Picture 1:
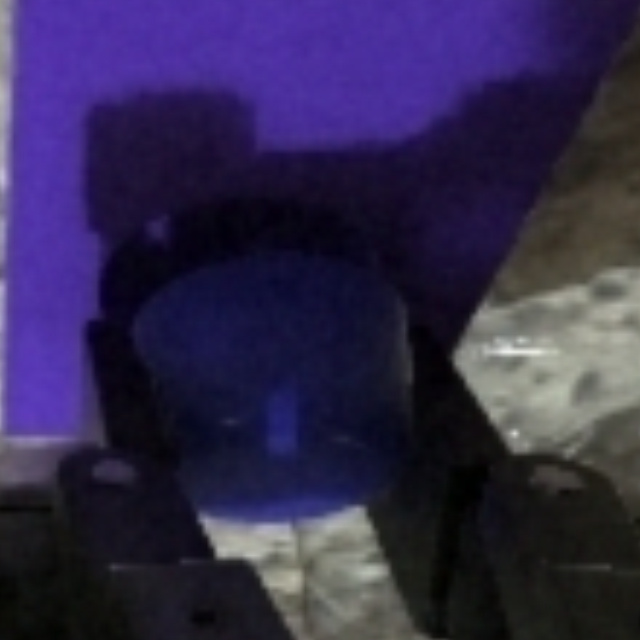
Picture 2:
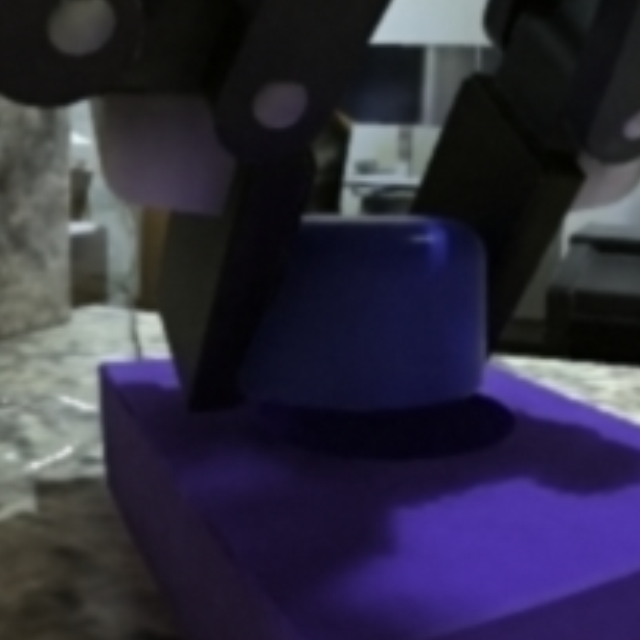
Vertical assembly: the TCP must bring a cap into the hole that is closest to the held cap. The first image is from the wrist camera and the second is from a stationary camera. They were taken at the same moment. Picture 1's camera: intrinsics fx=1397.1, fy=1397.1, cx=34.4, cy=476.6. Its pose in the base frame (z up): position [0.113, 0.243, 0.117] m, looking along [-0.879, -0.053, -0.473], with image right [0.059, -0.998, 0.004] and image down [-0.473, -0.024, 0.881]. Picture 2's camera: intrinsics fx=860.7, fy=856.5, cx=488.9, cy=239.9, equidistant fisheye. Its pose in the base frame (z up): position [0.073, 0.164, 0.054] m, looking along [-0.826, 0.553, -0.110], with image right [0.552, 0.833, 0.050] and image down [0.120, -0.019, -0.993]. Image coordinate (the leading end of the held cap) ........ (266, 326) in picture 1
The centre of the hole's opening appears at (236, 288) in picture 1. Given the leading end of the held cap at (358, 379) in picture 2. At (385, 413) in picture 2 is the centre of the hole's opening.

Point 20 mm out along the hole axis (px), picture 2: (390, 257)
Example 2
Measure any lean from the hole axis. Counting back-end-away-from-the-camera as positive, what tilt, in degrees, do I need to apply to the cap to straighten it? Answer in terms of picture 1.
-3 degrees
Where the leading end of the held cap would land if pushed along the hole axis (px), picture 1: (263, 293)
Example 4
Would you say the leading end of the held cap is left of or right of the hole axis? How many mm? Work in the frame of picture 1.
Right, 3 mm
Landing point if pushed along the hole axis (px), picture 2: (358, 414)
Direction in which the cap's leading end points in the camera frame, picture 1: [0.00, -0.91, 0.42]
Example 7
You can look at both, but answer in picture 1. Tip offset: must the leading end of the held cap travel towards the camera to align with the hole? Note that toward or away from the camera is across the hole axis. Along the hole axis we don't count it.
Yes
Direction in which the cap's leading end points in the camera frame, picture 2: [-0.02, 1.00, 0.06]
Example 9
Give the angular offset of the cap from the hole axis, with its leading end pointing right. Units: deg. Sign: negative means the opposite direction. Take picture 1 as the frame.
1
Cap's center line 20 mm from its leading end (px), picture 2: (359, 218)
